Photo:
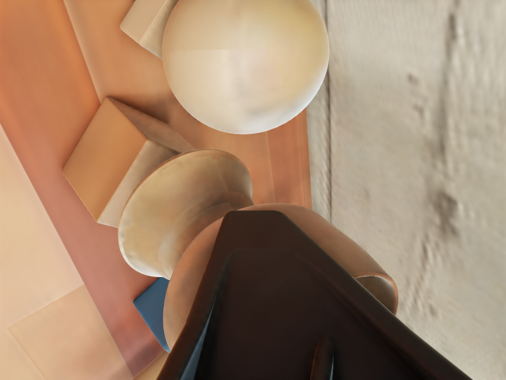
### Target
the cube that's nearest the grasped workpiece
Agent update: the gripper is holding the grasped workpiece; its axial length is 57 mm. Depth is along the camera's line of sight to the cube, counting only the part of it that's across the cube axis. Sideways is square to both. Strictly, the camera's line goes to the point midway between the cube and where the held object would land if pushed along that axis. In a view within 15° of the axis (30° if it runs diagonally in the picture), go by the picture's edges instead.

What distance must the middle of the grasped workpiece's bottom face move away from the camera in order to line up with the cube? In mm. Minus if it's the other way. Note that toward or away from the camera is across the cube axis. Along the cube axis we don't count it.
5.8
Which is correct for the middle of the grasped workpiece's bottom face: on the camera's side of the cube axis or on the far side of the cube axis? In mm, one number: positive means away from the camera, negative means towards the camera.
-5.8
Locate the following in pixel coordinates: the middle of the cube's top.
(158, 194)
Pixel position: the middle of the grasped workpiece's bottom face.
(185, 211)
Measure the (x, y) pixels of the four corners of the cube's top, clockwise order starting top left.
(149, 138), (215, 168), (165, 241), (95, 222)
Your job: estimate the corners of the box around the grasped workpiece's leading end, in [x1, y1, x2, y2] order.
[115, 146, 247, 271]
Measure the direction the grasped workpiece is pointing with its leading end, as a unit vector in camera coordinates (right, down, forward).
[-0.56, -0.53, 0.64]
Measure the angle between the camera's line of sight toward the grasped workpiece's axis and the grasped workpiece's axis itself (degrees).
47
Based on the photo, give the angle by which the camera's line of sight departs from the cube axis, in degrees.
44
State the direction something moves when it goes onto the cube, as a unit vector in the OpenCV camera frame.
[-0.57, -0.52, 0.64]
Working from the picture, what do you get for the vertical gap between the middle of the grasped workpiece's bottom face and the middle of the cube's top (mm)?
18.4
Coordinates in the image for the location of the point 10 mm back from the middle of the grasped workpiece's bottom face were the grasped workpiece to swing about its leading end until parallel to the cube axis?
(204, 232)
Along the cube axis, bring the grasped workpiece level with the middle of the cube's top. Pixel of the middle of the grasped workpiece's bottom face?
(155, 177)
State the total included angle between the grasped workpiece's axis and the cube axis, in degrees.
1
